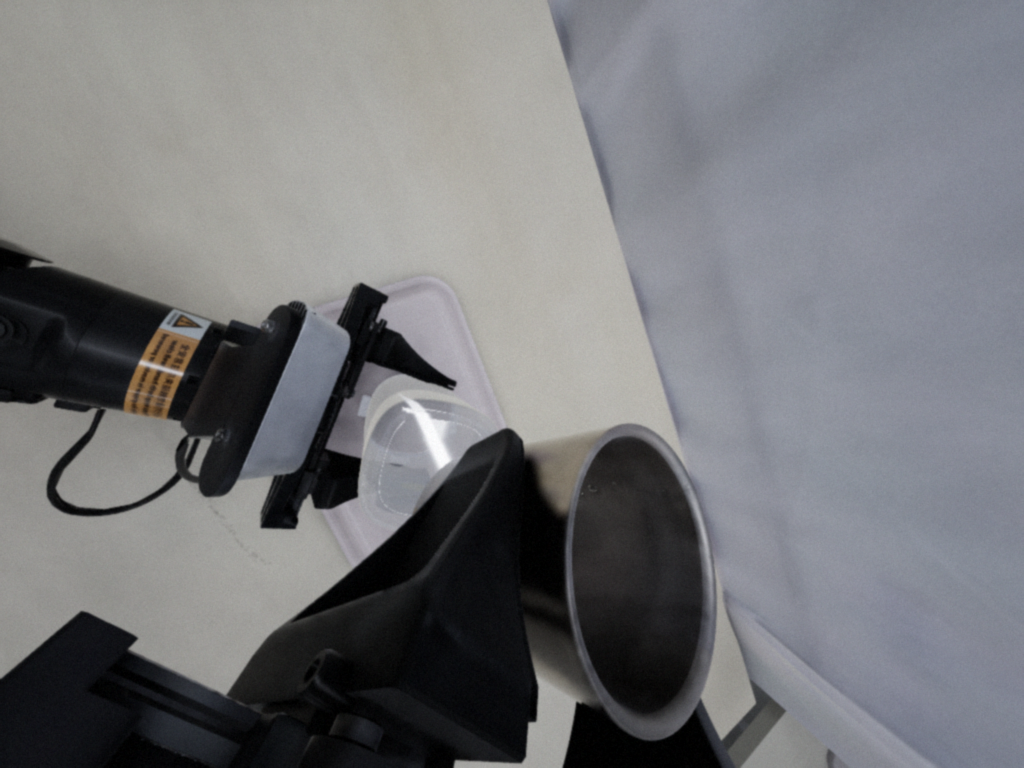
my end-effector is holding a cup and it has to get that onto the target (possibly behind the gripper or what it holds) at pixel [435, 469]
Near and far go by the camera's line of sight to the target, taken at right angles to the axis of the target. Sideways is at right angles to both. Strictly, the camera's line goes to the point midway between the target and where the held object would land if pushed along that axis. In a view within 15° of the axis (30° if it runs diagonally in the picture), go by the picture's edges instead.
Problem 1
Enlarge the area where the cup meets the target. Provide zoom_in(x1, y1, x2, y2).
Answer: zoom_in(210, 148, 830, 768)
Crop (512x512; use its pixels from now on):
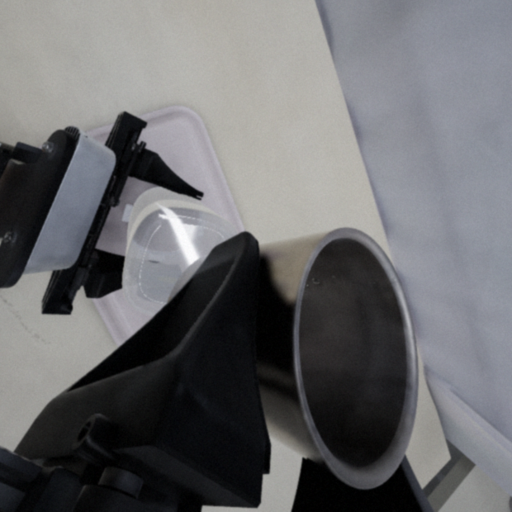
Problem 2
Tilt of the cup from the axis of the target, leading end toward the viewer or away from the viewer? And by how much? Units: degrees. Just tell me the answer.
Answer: 9° away
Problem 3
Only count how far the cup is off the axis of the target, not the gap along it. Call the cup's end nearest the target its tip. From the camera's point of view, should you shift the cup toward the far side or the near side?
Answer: The near side
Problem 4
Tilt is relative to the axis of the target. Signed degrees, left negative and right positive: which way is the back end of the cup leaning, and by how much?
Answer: +26°
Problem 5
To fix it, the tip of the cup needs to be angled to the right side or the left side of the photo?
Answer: It needs to be angled to the right side.
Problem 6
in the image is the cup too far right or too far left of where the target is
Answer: too far right
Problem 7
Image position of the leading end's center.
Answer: [226, 317]
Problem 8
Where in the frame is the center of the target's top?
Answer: [185, 265]
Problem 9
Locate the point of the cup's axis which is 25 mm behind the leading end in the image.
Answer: [256, 321]
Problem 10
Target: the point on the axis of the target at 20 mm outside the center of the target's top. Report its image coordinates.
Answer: [191, 278]
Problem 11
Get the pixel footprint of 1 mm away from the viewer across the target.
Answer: 1.7
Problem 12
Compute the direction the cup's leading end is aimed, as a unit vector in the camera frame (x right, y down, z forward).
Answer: [-0.63, 0.26, 0.73]
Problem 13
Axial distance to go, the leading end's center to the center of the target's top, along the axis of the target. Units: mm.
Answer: 20.0 mm
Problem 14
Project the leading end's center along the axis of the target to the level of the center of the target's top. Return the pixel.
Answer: [217, 300]
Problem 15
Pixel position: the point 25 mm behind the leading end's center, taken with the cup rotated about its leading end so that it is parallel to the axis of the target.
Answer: [241, 344]
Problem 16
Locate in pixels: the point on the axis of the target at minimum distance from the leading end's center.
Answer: [191, 278]
